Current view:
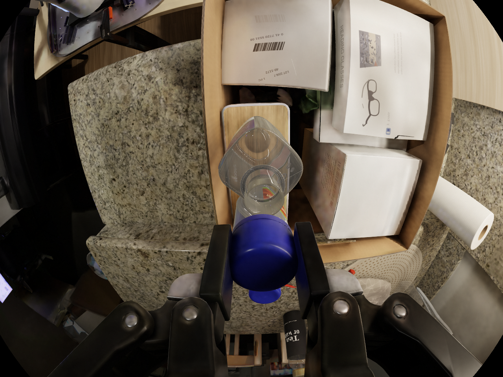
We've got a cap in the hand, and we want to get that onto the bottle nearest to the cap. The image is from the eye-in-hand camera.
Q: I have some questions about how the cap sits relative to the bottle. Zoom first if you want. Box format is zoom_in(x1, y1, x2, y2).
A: zoom_in(190, 150, 360, 320)
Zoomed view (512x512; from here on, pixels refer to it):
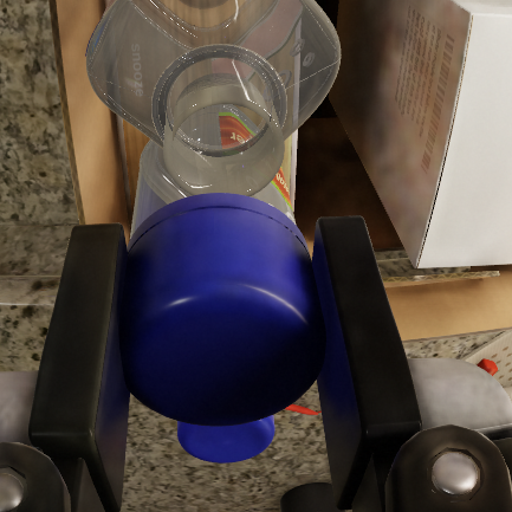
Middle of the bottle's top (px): (224, 151)
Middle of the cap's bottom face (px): (216, 270)
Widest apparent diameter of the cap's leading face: 186 px
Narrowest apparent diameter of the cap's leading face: 144 px
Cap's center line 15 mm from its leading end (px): (219, 335)
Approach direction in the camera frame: [0.00, -0.43, 0.90]
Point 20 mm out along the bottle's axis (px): (230, 206)
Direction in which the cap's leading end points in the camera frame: [0.02, -0.41, 0.91]
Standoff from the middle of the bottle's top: 33 mm
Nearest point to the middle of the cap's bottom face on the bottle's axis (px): (234, 252)
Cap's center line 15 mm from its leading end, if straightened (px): (220, 337)
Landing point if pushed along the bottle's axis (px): (210, 168)
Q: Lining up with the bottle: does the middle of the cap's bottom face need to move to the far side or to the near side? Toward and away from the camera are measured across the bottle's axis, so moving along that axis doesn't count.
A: Near side
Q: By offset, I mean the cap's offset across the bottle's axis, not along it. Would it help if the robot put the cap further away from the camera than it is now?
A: No
